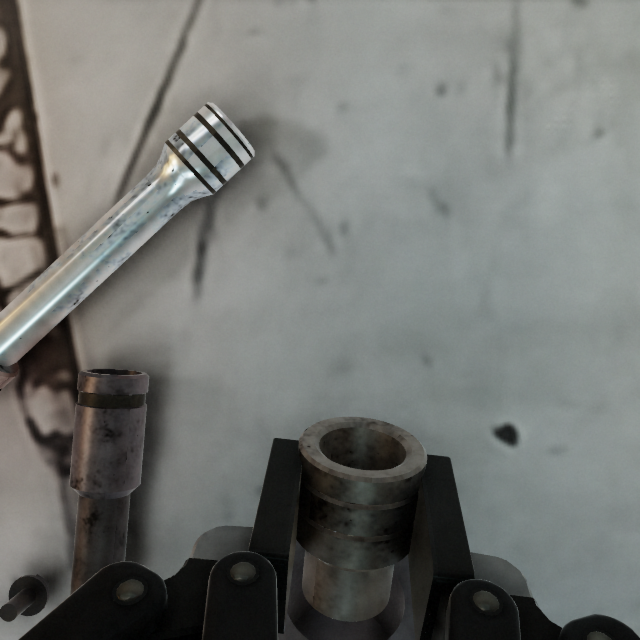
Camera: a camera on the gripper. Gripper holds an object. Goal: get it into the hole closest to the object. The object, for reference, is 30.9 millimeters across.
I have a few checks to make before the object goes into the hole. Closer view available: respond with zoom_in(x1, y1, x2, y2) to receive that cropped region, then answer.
zoom_in(190, 330, 500, 640)
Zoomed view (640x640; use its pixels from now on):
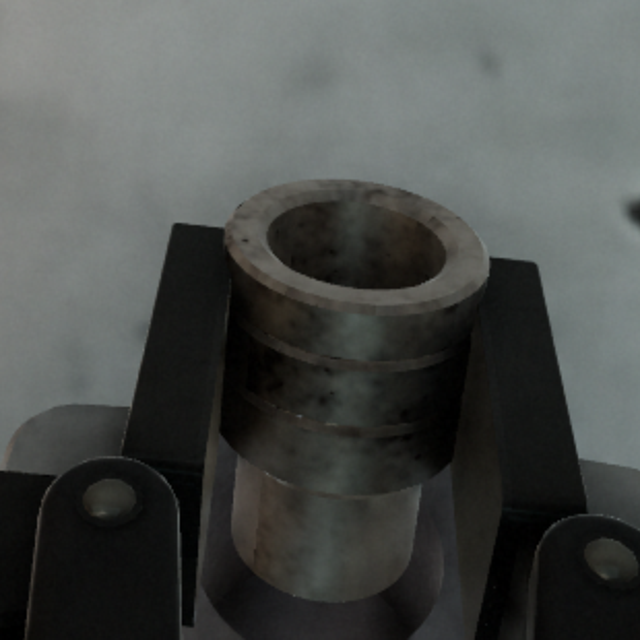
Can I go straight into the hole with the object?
Not yet. Swing the object's rear end 10.9 deg closer to the camera, pivoting on its leading end. Then guide it straight in.
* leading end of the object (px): (321, 535)
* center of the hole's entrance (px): (319, 546)
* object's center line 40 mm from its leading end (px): (354, 255)
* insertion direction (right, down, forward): [-0.05, 0.89, 0.46]
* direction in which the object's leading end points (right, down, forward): [-0.09, 0.95, 0.29]
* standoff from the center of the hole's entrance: 2.6 mm
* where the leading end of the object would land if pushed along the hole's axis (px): (319, 549)
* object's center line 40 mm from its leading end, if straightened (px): (345, 293)
